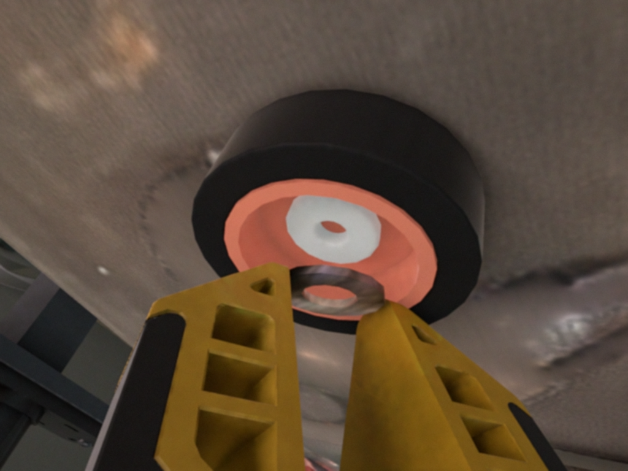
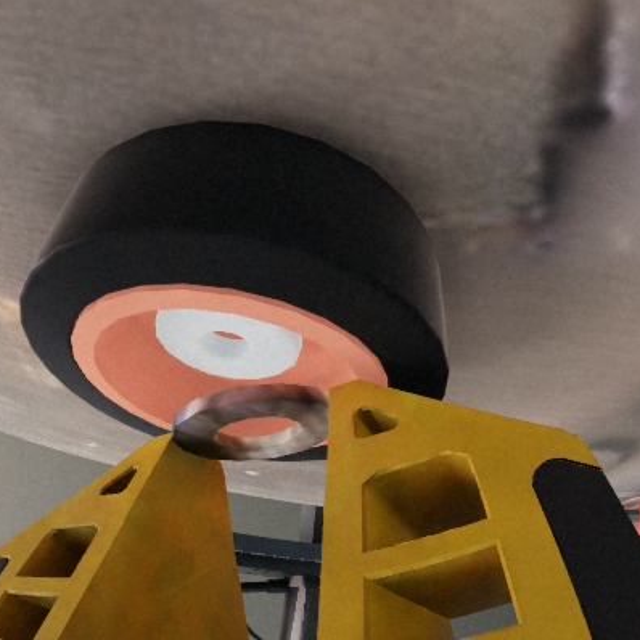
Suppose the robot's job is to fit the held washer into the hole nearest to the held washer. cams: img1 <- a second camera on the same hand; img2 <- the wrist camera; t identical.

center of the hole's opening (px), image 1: (323, 261)
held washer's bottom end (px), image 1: (330, 288)
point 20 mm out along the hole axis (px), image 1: (300, 333)
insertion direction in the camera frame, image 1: [0.27, -0.73, 0.63]
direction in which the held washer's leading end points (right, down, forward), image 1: [0.13, -0.86, 0.49]
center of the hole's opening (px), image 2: (224, 392)
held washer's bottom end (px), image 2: (256, 421)
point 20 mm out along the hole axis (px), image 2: (202, 516)
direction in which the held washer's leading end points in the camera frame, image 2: [-0.12, -0.75, 0.65]
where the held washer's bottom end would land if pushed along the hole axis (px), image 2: (260, 398)
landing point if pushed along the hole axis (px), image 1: (334, 275)
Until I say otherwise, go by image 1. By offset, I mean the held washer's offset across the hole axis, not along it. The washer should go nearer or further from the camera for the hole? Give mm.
Nearer, 4.3 mm.
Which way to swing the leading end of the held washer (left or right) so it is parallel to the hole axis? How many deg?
9.5° right
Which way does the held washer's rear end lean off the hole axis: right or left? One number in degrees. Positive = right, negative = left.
9.5
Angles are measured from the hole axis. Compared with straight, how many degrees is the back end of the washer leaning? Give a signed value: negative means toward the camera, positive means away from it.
+9.7°
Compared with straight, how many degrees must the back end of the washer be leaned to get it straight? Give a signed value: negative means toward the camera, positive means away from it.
-9.7°
